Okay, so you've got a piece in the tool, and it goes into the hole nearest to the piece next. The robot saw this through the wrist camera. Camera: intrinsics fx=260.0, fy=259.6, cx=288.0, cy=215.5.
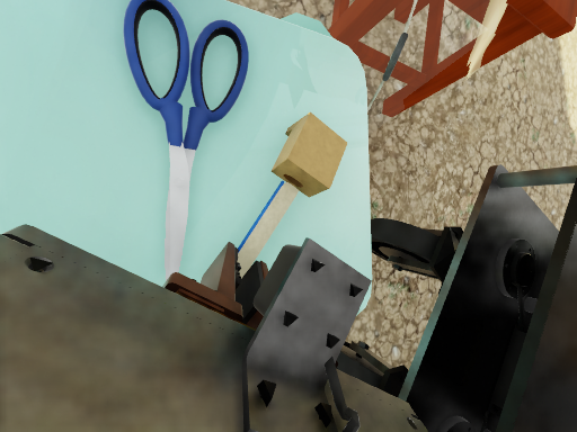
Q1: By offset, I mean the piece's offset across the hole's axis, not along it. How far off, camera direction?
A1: 3 mm too far from the camera.
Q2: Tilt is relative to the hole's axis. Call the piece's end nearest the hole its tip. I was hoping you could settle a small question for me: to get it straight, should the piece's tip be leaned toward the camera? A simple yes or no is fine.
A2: No
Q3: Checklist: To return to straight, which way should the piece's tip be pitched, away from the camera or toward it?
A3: The tip should be pitched 16° away from the camera.
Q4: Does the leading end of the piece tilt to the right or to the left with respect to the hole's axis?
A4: right
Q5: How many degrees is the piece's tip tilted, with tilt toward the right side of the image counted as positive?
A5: 8°
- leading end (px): (291, 185)
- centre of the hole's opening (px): (293, 181)
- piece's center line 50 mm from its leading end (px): (247, 252)
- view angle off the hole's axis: 60°
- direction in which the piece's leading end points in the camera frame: [0.53, -0.84, 0.12]
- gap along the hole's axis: 1 mm
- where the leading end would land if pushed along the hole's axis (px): (291, 183)
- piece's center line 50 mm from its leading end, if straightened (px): (258, 256)
